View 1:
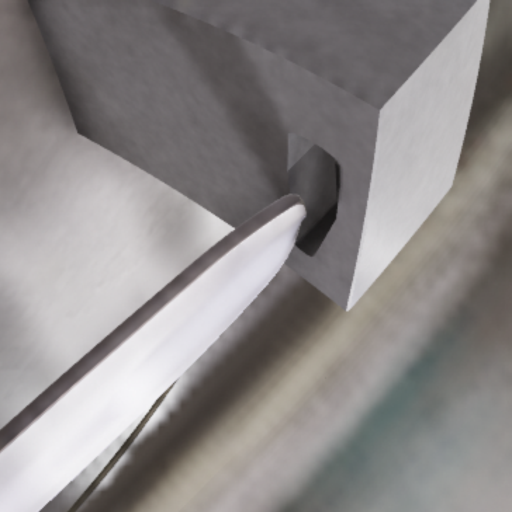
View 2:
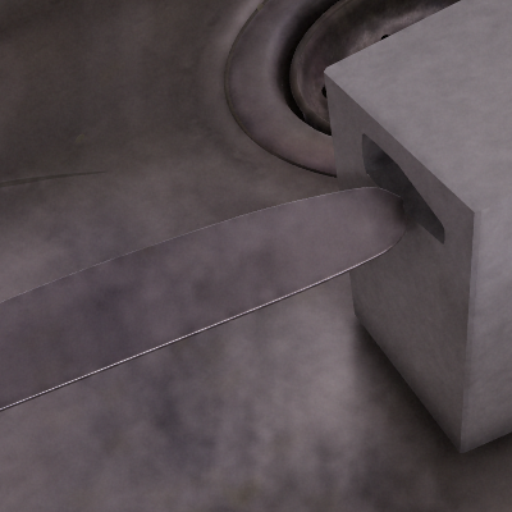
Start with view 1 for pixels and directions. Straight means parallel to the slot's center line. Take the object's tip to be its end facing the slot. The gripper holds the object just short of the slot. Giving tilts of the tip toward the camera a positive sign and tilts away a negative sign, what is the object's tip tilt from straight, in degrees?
-5°
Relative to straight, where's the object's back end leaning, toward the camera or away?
It's leaning toward the camera.
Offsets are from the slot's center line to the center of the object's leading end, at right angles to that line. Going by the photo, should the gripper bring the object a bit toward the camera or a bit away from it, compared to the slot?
A bit toward the camera, 1.9 mm.
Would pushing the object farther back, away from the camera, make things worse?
Yes
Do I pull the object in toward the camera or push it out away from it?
Pull it in toward the camera, 1.9 mm.
